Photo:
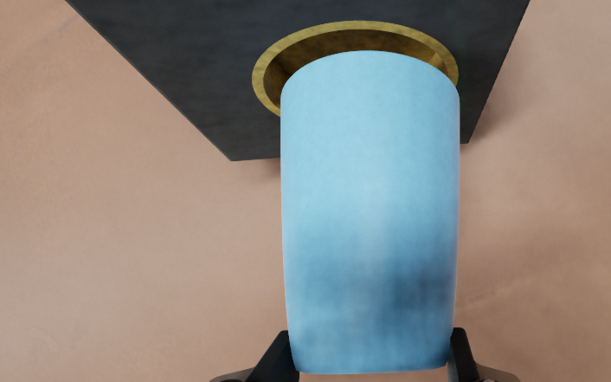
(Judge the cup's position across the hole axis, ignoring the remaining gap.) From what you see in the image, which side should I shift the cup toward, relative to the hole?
The left
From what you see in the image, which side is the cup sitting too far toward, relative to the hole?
The right
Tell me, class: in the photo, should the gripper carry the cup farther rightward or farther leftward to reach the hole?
It should carry it farther leftward.
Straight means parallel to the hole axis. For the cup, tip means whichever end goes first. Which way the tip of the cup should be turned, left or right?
It should be turned to the left.
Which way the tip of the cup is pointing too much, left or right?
It points too much to the right.
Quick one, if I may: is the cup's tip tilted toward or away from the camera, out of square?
Away
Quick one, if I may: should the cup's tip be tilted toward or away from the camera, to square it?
Toward
